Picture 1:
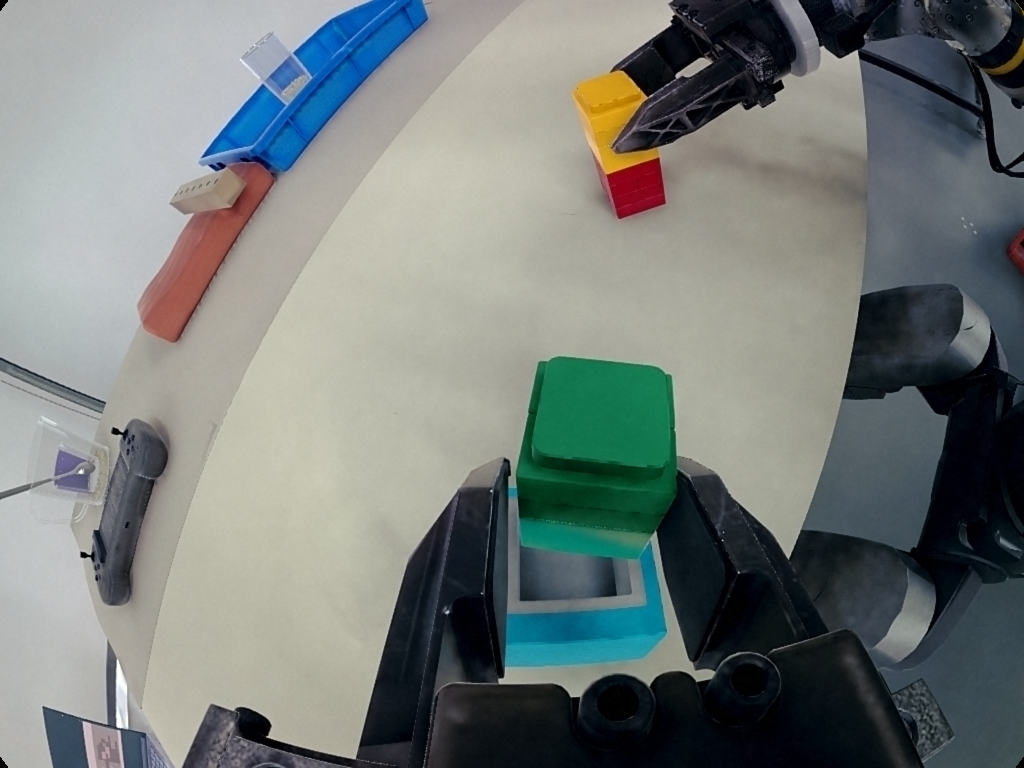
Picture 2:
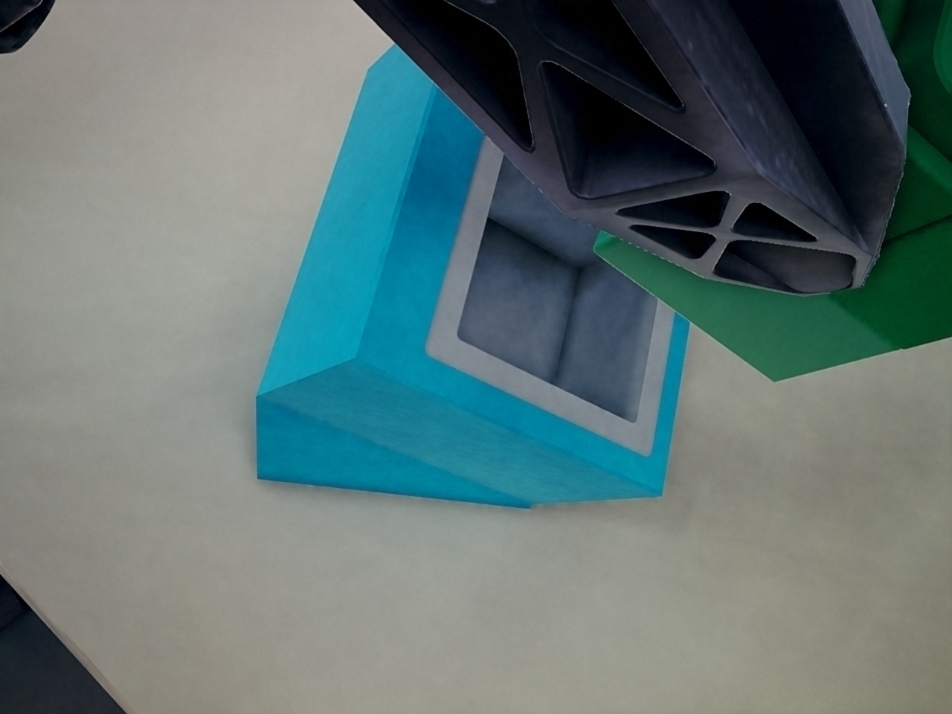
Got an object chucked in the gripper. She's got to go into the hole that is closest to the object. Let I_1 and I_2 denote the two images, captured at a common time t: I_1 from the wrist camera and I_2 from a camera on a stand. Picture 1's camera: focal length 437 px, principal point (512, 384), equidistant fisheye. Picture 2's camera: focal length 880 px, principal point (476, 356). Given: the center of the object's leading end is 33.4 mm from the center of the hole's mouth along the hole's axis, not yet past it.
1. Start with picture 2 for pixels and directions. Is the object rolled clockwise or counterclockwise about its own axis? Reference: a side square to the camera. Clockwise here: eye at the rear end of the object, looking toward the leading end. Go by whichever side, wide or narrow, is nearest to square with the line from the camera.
Counterclockwise

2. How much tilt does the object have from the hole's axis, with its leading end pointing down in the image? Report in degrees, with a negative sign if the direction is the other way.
+4.7

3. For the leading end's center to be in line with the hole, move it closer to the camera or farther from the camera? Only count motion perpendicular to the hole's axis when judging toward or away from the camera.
Farther

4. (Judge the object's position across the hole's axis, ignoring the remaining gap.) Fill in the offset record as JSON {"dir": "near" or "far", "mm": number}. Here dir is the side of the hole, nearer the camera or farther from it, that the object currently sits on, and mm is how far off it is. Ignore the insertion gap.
{"dir": "near", "mm": 3}

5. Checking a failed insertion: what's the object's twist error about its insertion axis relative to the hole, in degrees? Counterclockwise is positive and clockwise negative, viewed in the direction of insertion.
-10.8°

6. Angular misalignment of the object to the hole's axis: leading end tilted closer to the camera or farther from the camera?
Farther
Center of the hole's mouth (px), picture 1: (571, 549)
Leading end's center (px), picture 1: (586, 501)
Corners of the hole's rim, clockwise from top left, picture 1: (517, 506), (618, 501), (632, 594), (517, 601)
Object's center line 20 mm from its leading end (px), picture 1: (593, 465)
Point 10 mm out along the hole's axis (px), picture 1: (573, 535)
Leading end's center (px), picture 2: (721, 224)
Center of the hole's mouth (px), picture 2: (573, 279)
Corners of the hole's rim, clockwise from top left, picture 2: (509, 130), (670, 232), (635, 424), (455, 338)
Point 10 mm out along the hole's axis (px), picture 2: (614, 264)
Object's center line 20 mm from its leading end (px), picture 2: (843, 162)
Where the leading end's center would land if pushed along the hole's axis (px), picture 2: (562, 284)
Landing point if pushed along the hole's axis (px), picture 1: (577, 554)

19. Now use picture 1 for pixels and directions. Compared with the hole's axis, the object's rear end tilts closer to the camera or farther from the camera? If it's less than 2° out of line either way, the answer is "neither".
Closer

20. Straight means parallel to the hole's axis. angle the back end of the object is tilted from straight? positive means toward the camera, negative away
+6.8°
